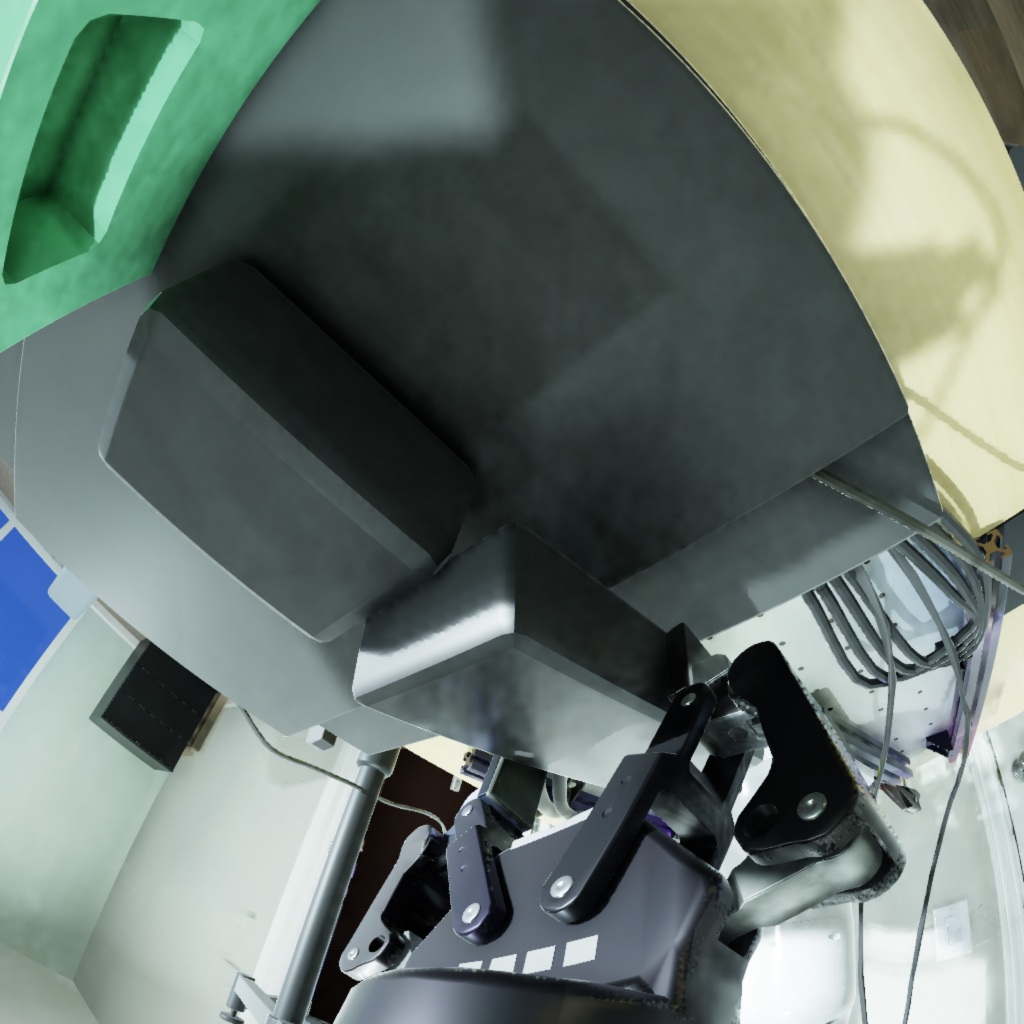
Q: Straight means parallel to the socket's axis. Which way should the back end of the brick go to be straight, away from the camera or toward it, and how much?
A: Toward the camera, 10.4 degrees.

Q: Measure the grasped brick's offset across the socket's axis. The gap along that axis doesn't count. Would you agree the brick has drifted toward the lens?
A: No

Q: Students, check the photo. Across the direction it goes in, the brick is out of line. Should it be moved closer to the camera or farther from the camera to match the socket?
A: Closer

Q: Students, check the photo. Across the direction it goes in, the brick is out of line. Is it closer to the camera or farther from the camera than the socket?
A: Farther

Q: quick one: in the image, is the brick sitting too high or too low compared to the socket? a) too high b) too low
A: b
